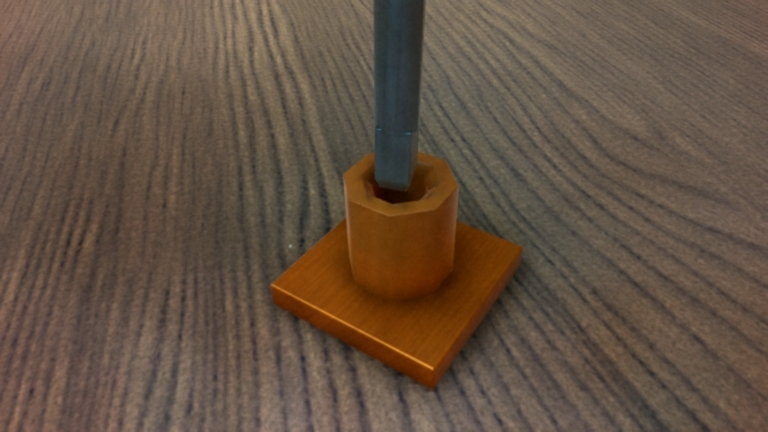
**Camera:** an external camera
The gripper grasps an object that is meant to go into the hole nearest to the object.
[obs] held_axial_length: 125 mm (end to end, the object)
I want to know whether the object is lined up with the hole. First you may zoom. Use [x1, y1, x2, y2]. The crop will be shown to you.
[300, 80, 500, 280]
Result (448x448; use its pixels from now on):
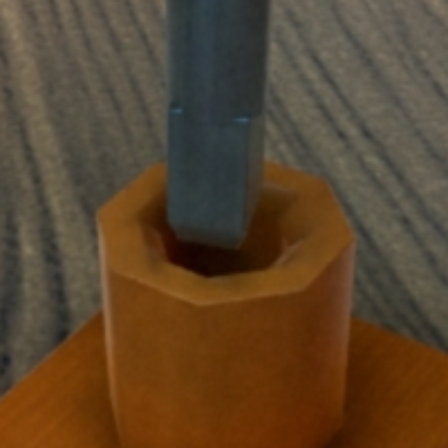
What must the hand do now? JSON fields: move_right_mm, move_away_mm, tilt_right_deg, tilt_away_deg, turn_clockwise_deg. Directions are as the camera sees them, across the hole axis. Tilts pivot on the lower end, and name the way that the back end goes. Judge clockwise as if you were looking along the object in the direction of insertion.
{"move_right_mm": 0.9, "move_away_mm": 5.6, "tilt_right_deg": -1, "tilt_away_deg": 0, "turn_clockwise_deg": 0}
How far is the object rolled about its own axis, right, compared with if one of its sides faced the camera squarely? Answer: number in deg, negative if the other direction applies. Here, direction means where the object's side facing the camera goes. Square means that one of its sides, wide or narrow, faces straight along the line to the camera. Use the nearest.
-13
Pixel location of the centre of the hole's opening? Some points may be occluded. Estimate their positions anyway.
[223, 222]
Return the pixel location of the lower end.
[215, 229]
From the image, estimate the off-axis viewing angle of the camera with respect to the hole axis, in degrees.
54
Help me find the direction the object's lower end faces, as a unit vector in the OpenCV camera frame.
[0.00, 0.77, 0.64]
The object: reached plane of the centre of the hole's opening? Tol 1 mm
no
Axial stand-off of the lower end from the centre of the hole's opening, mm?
3 mm
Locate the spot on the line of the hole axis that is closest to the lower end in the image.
[223, 198]
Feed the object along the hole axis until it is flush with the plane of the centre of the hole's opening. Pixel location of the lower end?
[215, 254]
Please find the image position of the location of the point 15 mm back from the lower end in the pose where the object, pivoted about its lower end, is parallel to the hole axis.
[214, 101]
